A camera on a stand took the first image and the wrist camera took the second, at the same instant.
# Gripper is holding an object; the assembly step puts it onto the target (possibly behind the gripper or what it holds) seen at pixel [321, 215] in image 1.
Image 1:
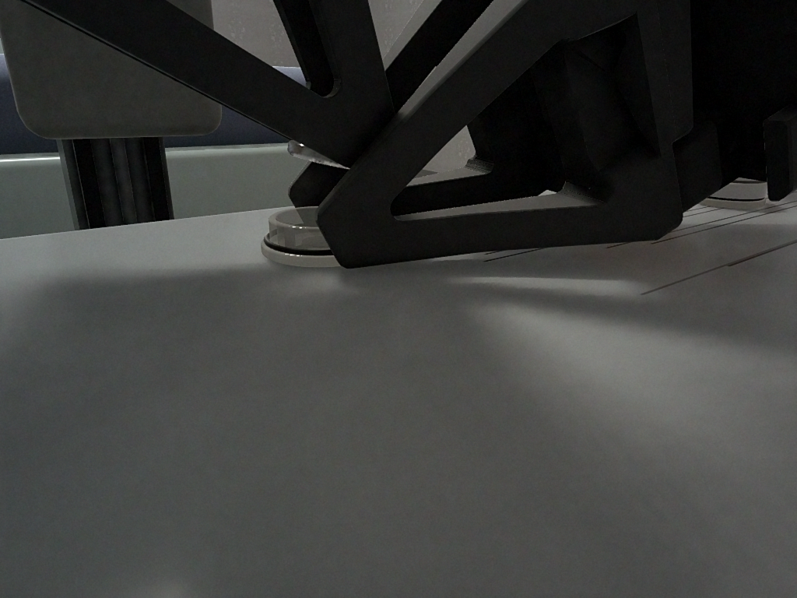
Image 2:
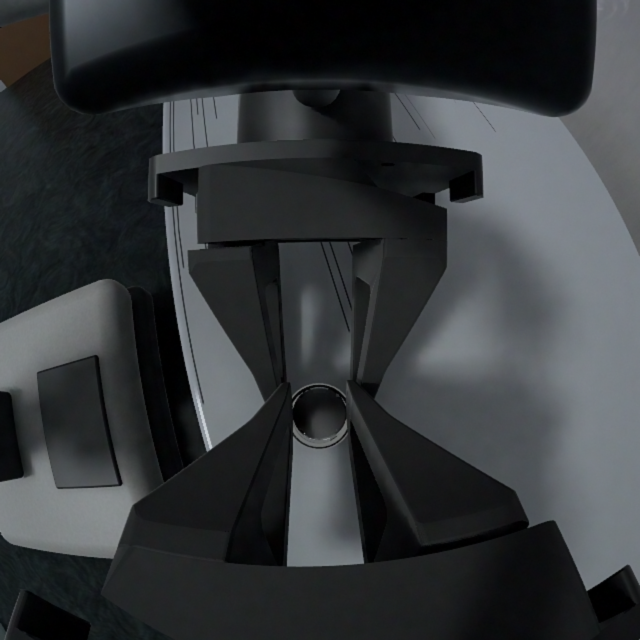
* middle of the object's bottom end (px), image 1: (329, 162)
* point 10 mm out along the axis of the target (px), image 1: (320, 174)
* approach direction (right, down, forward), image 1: [-0.02, 0.93, 0.37]
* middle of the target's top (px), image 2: (319, 417)
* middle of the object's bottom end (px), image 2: (319, 414)
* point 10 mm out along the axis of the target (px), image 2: (319, 419)
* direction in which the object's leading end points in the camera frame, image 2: [0.00, 0.43, 0.90]
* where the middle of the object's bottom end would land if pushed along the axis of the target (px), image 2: (319, 412)
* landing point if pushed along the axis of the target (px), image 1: (330, 215)
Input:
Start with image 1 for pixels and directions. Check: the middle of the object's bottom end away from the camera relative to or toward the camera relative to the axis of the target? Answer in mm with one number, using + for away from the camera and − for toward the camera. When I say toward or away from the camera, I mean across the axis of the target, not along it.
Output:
0
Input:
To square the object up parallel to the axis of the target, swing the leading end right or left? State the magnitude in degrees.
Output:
right, 11°
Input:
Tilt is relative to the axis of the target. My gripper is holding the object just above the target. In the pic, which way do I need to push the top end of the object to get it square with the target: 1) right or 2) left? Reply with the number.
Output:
2
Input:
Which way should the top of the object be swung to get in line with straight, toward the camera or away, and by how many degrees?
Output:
Toward the camera, 3°
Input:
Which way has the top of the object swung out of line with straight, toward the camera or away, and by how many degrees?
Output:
Away from the camera, 3°
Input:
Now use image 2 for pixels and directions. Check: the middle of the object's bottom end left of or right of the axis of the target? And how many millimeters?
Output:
0 mm
